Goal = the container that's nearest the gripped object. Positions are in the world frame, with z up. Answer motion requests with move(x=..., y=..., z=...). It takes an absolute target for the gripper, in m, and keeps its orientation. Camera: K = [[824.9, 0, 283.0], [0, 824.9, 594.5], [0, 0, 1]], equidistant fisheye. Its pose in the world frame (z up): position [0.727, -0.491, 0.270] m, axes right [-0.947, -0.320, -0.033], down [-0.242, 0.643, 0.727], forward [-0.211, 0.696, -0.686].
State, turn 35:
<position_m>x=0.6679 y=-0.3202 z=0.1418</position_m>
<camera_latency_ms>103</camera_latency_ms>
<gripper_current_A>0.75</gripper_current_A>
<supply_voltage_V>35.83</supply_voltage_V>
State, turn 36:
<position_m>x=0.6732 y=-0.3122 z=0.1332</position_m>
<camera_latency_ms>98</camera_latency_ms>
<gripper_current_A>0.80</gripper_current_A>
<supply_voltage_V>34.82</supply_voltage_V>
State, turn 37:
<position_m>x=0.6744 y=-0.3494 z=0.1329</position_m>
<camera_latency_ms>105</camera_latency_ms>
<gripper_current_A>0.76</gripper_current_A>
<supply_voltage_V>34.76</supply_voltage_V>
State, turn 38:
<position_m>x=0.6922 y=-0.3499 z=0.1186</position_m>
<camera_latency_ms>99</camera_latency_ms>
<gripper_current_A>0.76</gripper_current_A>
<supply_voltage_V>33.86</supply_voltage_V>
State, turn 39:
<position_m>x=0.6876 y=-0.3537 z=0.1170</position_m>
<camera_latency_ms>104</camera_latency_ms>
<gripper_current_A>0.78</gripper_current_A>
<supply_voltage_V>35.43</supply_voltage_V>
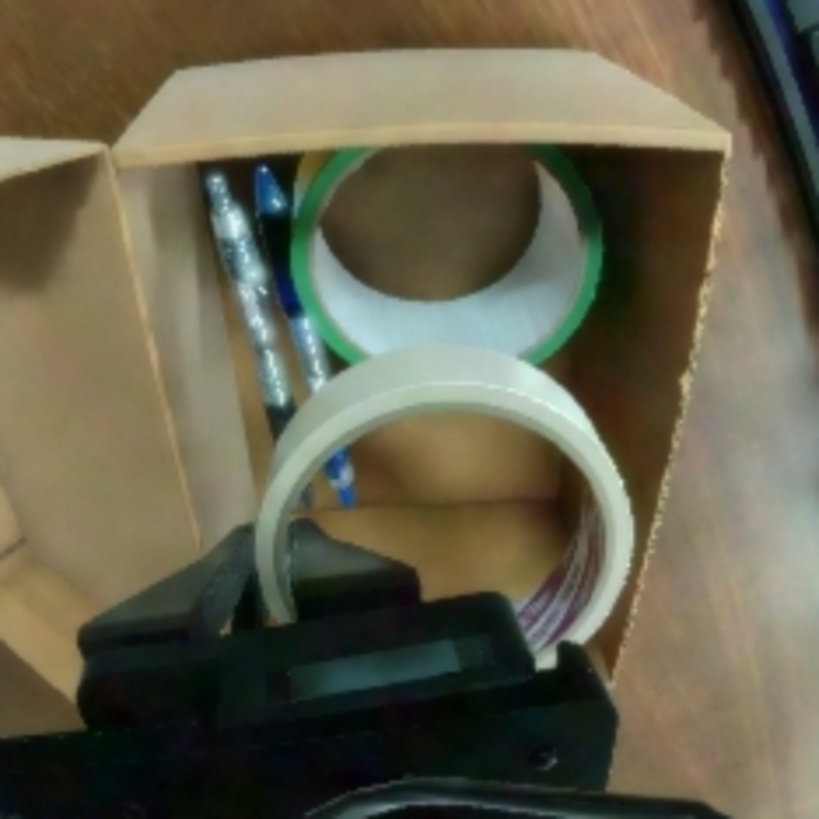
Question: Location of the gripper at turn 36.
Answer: x=0.6732 y=-0.3122 z=0.1332
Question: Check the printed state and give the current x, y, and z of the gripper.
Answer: x=0.6876 y=-0.3537 z=0.1170
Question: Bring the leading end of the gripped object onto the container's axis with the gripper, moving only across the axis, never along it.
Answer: move(x=0.6889, y=-0.3552, z=0.1170)
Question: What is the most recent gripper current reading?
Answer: 0.78 A
